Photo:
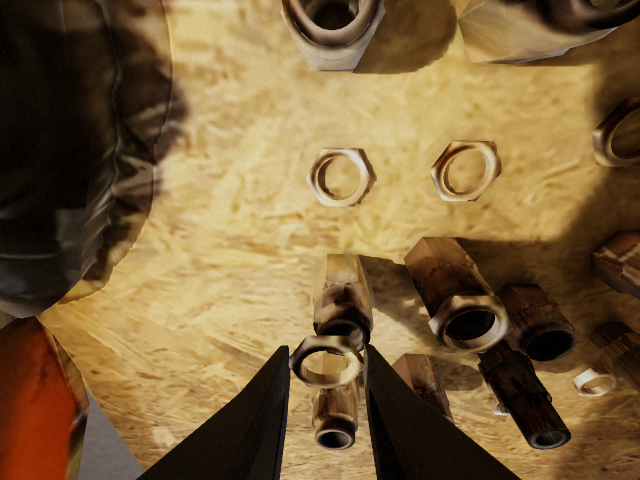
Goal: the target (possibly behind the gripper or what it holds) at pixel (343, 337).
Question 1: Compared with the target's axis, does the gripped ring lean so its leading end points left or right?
Left
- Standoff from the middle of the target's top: 7 mm
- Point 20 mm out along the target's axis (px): (345, 383)

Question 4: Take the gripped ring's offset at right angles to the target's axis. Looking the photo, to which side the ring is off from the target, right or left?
Left

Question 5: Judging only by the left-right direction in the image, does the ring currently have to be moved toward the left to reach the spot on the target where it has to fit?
No
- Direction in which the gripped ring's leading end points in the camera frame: [0.01, -0.49, 0.87]

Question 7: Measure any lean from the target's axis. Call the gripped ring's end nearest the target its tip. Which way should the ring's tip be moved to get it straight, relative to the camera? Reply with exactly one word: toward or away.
away
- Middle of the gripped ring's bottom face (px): (326, 358)
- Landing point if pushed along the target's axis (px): (326, 344)

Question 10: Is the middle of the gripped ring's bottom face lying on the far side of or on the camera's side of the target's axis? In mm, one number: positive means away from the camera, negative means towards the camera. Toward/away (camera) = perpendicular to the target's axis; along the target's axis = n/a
+4

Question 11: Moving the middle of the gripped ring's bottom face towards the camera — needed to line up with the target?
Yes
